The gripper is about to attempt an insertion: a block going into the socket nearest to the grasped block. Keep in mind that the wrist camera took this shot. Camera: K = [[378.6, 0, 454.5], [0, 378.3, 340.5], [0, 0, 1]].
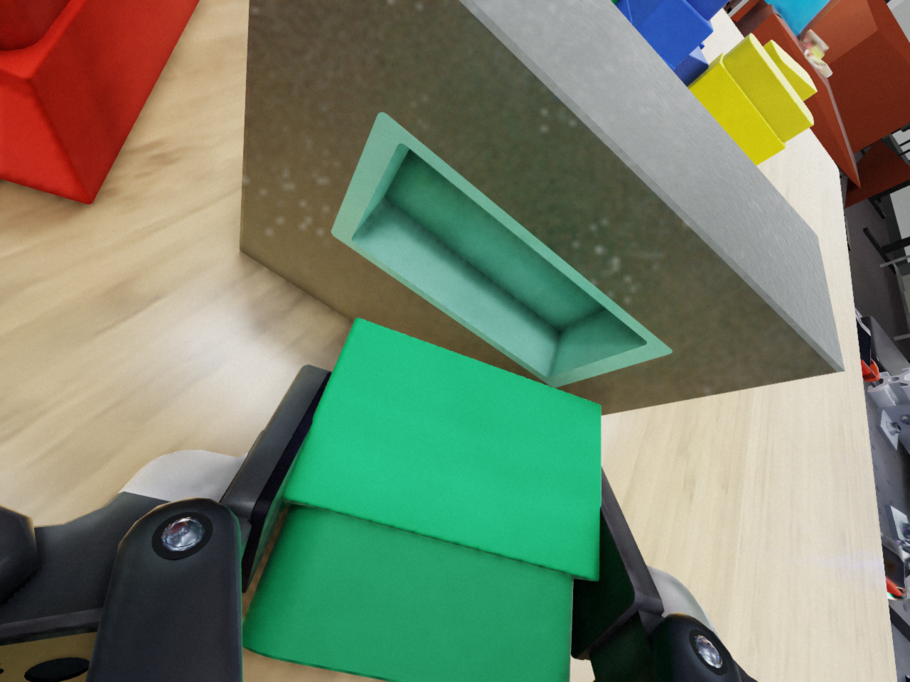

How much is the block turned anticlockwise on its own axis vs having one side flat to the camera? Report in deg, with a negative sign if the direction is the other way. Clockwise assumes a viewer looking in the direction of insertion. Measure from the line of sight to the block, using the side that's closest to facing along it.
-15
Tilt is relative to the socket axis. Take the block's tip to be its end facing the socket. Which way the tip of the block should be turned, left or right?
It should be turned to the right.
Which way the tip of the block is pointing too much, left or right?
It points too much to the left.
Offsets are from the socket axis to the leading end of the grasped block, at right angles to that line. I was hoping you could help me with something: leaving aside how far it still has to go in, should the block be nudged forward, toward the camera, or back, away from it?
forward
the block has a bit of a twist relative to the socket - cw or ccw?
ccw
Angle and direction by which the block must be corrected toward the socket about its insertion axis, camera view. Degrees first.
12° clockwise
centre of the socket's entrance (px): [492, 289]
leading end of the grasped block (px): [464, 386]
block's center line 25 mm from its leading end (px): [443, 481]
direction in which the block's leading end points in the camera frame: [0.20, -0.83, 0.53]
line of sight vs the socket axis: 50 degrees
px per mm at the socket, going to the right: 4.4
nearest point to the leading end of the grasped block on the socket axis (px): [473, 334]
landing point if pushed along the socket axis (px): [480, 347]
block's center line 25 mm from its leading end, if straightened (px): [427, 476]
